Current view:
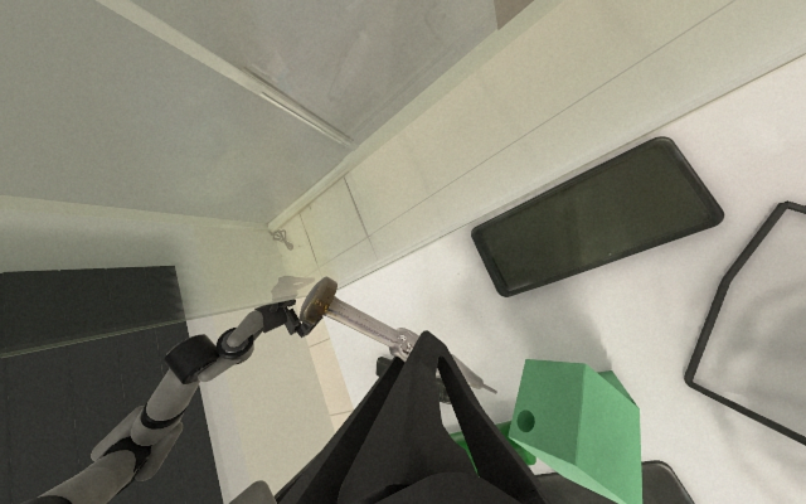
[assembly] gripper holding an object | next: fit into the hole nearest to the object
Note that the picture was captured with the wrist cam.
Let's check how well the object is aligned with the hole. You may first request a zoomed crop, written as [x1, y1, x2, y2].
[440, 340, 580, 480]
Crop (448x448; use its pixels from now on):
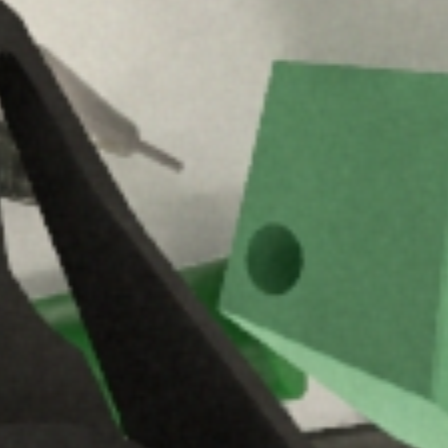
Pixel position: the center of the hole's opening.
(273, 258)
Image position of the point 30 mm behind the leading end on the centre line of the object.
(83, 117)
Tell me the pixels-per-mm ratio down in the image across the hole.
5.3
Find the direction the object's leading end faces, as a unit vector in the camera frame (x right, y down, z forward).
[0.72, 0.54, 0.43]
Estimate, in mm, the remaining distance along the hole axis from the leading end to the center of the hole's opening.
29 mm
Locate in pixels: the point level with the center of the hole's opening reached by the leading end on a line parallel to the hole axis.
(280, 243)
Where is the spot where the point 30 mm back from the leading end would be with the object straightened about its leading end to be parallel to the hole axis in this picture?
(65, 80)
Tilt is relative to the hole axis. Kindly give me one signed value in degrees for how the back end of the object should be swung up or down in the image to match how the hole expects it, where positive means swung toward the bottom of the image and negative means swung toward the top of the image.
-6°
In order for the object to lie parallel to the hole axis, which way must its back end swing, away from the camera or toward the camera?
Away
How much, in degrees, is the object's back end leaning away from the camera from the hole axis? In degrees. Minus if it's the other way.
-16
